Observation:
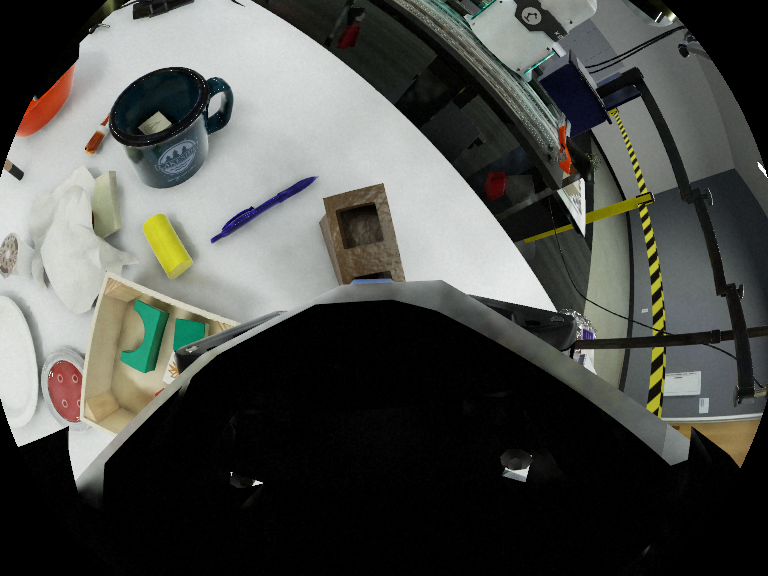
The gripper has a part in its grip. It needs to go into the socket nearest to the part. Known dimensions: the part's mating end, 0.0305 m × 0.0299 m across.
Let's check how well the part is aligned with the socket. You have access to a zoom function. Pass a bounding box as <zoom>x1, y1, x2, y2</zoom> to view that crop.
<zoom>340, 250, 440, 350</zoom>
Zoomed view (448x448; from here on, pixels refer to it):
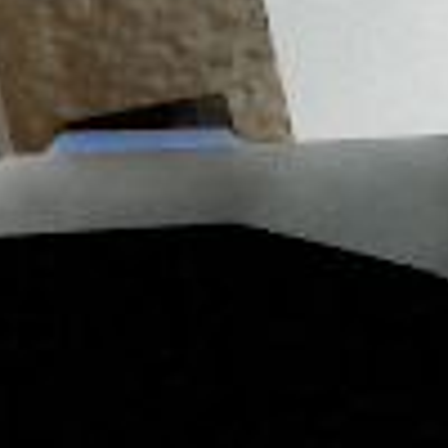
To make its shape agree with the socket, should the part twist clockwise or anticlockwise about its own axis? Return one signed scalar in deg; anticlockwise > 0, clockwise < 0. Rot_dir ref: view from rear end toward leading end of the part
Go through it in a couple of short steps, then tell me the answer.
Across its leading end, its midline runs from (61, 222) to (237, 214)
Matched to the socket, that would run from (63, 238) to (235, 198)
So it's rolled about 10° clockwise
Answer: 10
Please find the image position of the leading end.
(149, 218)
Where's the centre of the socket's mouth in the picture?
(158, 194)
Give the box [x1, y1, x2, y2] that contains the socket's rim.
[49, 86, 265, 297]
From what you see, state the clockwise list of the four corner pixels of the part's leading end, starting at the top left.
(56, 133), (234, 124), (241, 302), (66, 310)
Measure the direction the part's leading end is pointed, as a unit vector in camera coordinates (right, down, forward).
[-0.03, -0.10, 0.99]
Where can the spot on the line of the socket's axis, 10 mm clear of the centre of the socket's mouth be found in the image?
(153, 206)
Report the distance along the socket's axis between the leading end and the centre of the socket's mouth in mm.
Unclear from nearly end-on: roughly 22 to 46 mm. A side view would settle it.
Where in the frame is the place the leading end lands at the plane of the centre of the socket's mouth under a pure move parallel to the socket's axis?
(160, 186)
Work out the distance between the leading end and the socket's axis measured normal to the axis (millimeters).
1.6 mm
